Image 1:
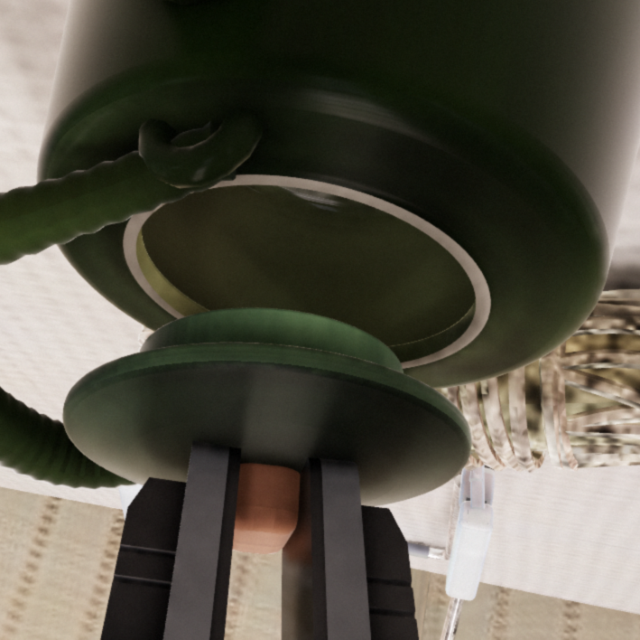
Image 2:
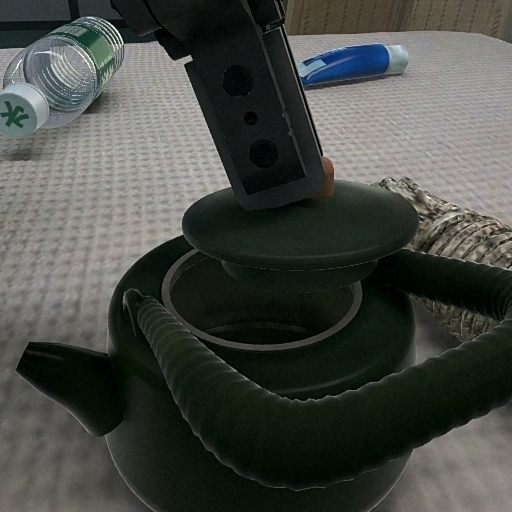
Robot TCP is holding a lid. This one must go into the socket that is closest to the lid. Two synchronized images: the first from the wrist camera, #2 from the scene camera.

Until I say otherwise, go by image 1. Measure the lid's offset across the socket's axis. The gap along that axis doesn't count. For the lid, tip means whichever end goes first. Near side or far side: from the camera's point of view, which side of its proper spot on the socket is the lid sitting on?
Far side
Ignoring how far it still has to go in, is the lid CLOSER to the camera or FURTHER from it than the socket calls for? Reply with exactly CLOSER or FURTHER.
FURTHER
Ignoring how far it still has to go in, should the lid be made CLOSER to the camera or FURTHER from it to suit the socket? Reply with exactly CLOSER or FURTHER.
CLOSER
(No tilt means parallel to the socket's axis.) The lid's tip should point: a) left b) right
b
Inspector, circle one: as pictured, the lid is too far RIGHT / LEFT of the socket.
Left
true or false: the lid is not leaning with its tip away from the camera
false
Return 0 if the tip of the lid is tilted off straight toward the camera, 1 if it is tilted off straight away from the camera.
1
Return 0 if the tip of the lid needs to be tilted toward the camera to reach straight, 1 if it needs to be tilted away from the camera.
0
